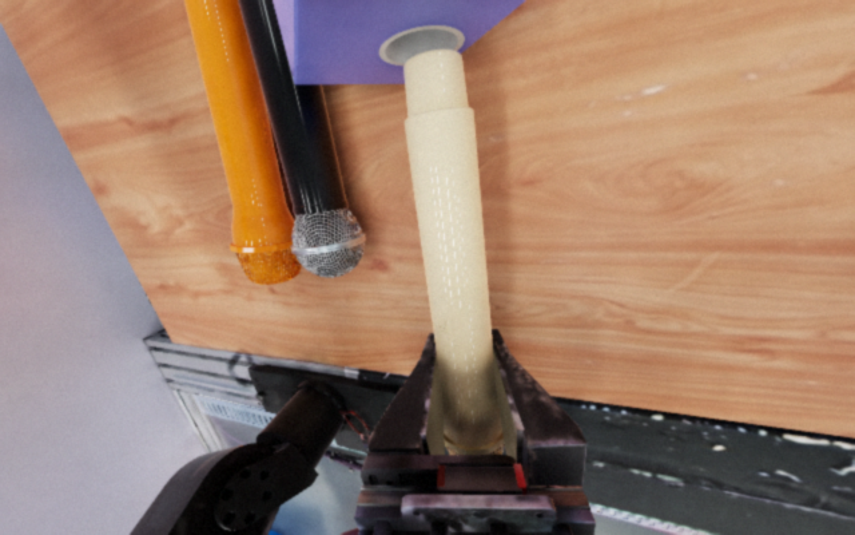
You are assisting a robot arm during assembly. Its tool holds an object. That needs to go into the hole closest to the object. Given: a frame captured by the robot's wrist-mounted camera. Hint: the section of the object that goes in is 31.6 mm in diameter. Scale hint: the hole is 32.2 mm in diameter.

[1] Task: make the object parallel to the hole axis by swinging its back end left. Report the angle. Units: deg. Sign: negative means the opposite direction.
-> 0
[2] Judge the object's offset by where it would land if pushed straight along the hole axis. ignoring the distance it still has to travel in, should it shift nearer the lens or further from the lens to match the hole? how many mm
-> further from the lens, 6 mm
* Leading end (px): [432, 61]
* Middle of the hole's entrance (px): [421, 48]
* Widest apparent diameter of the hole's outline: 74 px
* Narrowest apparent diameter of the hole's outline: 32 px
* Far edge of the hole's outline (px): [423, 62]
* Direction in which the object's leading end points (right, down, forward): [-0.14, -0.93, -0.34]
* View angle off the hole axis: 71°
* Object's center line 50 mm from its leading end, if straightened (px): [445, 183]
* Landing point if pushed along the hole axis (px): [430, 40]
